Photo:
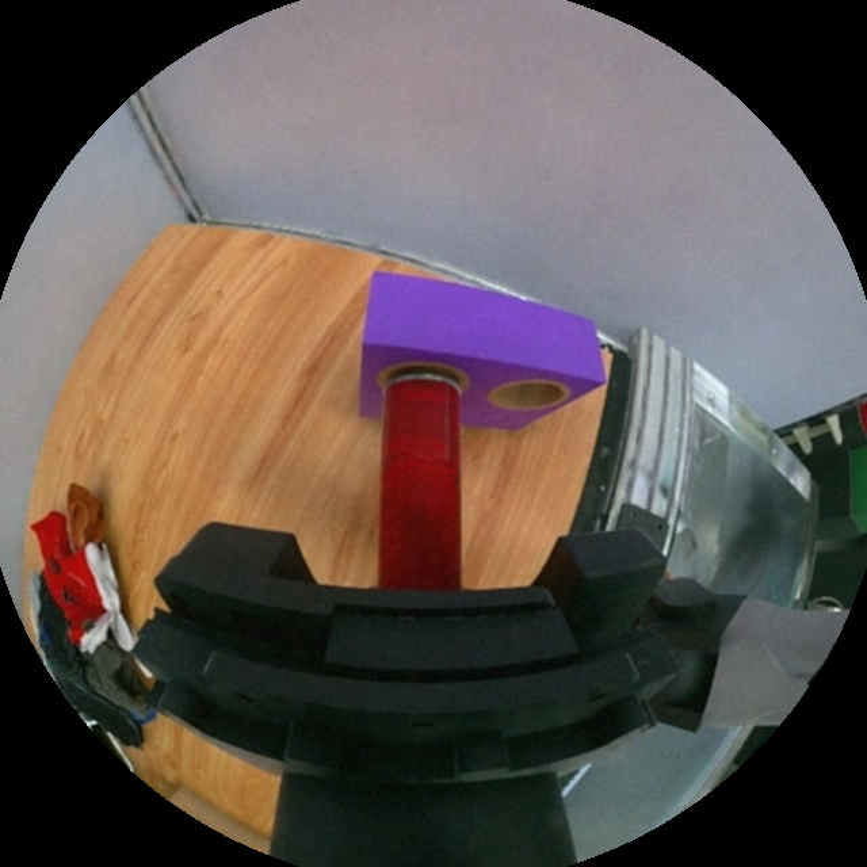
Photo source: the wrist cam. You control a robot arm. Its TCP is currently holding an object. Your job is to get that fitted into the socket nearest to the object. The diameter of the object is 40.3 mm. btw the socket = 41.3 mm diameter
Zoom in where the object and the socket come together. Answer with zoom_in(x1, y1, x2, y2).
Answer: zoom_in(230, 350, 560, 680)
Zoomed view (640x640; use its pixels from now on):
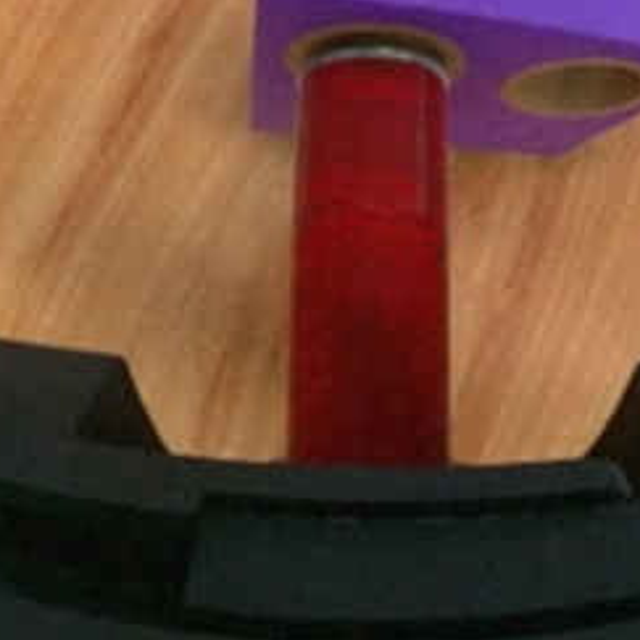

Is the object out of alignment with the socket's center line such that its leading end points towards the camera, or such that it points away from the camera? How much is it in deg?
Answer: Away, 2.7°

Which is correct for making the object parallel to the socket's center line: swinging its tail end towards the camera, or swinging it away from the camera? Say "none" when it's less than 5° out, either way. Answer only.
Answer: none
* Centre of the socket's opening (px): (375, 64)
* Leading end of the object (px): (372, 80)
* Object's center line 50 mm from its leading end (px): (369, 267)
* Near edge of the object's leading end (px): (374, 46)
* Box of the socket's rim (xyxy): [299, 31, 451, 91]
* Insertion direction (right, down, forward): [0.02, -0.97, 0.24]
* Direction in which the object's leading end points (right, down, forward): [0.01, -0.96, 0.29]
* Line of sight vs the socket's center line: 66.7°
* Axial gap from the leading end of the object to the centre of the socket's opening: 5 mm
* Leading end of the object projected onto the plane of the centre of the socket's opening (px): (373, 64)
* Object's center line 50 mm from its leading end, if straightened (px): (367, 267)
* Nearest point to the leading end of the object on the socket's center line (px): (374, 81)
